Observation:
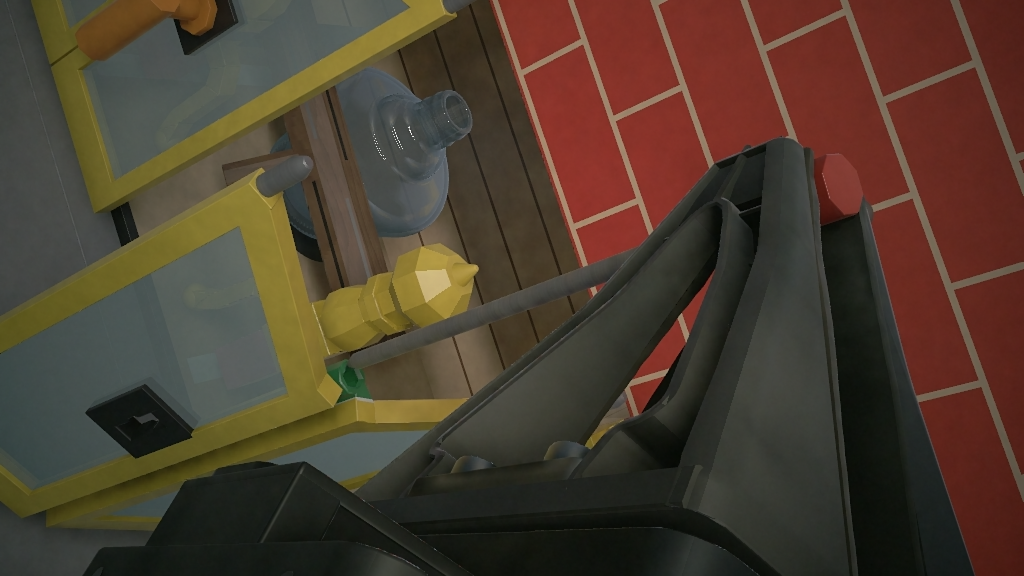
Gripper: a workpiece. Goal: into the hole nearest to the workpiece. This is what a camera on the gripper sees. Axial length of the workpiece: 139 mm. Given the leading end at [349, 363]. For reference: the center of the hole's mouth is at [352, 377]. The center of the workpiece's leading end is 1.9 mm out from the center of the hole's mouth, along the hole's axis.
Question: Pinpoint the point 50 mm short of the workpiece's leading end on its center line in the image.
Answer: [471, 319]
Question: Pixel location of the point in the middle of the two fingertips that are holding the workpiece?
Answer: [790, 191]
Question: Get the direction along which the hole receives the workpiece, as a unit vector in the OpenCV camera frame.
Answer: [-0.79, 0.30, 0.54]
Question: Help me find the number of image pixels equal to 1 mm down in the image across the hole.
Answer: 4.1
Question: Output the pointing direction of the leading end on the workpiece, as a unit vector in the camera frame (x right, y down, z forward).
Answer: [-0.62, 0.24, 0.75]
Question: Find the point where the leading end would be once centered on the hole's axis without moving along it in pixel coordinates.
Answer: [358, 375]
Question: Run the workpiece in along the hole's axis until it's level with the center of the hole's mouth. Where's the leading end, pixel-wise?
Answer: [344, 366]
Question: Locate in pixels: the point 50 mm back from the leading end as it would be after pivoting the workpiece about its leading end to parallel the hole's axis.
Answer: [513, 302]
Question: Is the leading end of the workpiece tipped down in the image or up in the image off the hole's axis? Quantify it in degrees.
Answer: Up, 0.4°
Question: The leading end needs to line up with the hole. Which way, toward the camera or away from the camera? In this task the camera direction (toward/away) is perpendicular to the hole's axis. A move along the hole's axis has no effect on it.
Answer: Away
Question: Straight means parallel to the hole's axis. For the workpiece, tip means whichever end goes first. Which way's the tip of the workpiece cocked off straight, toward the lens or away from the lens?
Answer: Away
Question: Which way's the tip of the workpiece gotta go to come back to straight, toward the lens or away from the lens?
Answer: Toward
